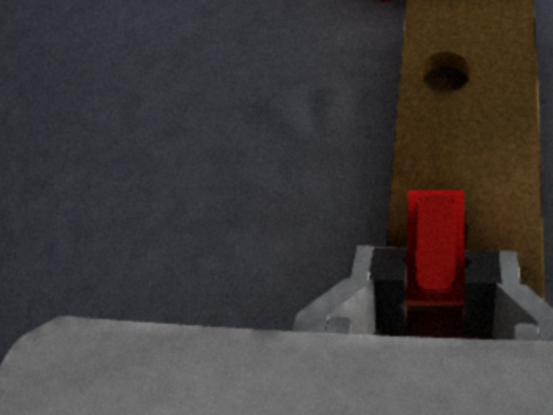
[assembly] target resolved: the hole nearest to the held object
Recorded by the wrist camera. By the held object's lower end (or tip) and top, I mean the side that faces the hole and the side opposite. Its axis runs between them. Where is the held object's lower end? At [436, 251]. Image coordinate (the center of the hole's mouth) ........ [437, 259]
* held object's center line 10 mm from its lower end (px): [435, 244]
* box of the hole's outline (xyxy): [404, 209, 467, 312]
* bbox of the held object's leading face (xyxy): [408, 198, 464, 305]
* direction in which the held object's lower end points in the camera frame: [0.01, 0.20, 0.98]
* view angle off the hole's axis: 22.8 degrees
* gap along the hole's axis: 7.1 mm
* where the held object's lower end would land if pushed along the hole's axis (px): [436, 260]
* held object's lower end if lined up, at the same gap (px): [436, 250]

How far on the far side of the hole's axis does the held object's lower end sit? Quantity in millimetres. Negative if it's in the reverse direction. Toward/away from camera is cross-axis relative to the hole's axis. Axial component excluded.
-0.4

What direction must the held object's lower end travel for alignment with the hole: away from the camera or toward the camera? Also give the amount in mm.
away, 0.4 mm

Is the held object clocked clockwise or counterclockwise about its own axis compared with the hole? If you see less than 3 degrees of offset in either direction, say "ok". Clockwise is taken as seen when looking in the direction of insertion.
ok

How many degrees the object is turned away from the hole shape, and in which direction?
1.9° counterclockwise

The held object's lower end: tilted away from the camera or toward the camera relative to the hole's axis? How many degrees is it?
away, 12.8 degrees

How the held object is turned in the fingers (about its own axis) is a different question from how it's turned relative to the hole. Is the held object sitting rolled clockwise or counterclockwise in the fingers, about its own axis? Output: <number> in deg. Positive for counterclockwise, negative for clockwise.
1.9
